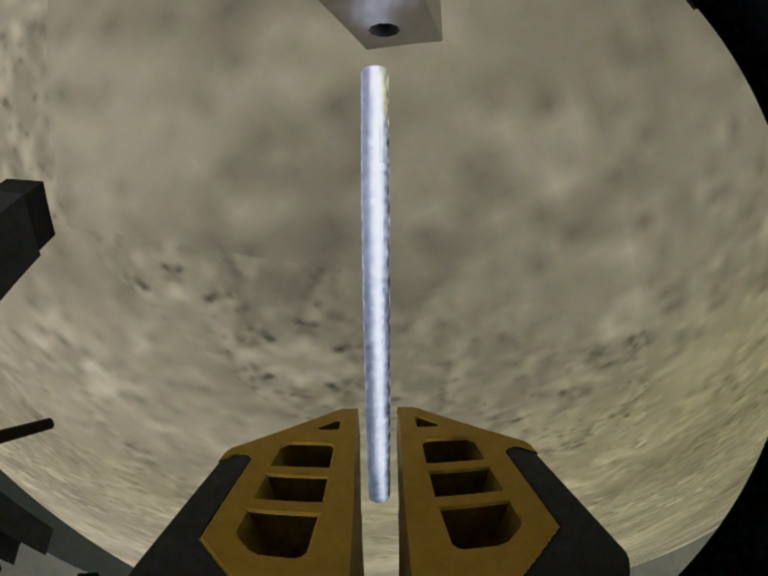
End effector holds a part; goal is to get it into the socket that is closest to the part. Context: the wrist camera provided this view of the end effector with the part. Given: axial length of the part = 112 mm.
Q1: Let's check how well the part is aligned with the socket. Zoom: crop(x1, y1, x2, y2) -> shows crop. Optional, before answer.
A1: crop(270, 0, 500, 230)
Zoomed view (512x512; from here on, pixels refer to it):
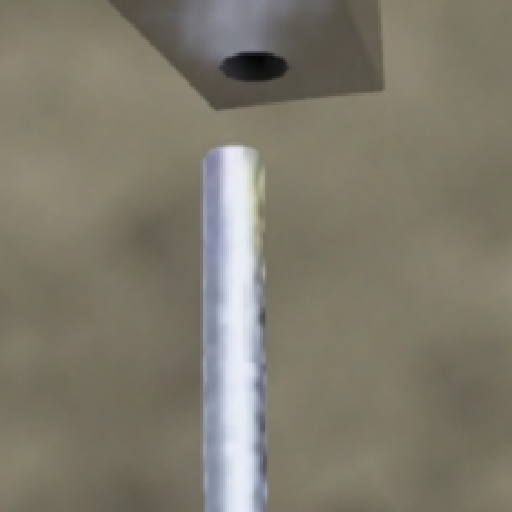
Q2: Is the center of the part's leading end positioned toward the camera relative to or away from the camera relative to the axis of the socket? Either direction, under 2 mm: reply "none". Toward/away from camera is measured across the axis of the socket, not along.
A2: Away
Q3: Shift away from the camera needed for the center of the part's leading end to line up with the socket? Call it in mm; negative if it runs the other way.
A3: -4
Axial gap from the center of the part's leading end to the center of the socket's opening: 8 mm
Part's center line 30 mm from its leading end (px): [235, 440]
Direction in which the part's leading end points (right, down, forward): [-0.01, -0.98, -0.20]
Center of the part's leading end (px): [233, 154]
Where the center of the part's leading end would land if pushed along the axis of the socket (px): [232, 84]
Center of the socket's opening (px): [254, 67]
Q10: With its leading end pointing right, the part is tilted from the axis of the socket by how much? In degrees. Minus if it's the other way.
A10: 0
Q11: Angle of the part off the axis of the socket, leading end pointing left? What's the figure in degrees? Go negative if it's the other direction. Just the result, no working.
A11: 0
